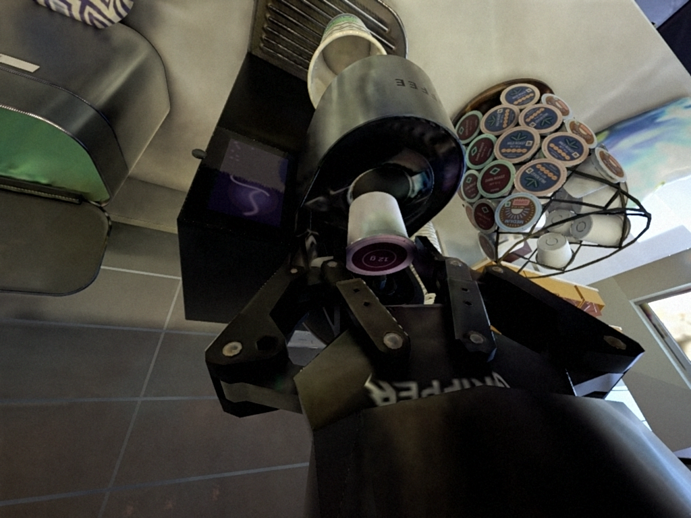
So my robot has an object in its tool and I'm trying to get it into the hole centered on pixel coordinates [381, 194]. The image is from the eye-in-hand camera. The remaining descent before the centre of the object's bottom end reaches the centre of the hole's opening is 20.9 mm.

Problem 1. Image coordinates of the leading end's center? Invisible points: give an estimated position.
(373, 209)
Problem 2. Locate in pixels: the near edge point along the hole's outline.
(377, 167)
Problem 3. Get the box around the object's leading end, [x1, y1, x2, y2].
[349, 190, 397, 224]
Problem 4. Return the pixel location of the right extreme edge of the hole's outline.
(414, 188)
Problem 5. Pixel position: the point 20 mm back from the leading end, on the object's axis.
(375, 229)
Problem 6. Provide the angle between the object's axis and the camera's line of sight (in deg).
47.6
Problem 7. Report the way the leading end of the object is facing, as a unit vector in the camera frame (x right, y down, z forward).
[-0.03, -0.85, 0.52]
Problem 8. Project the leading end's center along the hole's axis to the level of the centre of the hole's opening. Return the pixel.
(370, 190)
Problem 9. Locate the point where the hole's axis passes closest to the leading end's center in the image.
(384, 213)
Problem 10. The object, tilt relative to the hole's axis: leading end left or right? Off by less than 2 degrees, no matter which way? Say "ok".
ok
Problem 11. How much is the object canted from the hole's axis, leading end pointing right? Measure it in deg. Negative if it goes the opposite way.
+0.6
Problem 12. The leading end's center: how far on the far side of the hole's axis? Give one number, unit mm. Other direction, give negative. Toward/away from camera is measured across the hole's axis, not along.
-7.2
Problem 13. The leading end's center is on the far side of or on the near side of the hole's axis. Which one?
near side
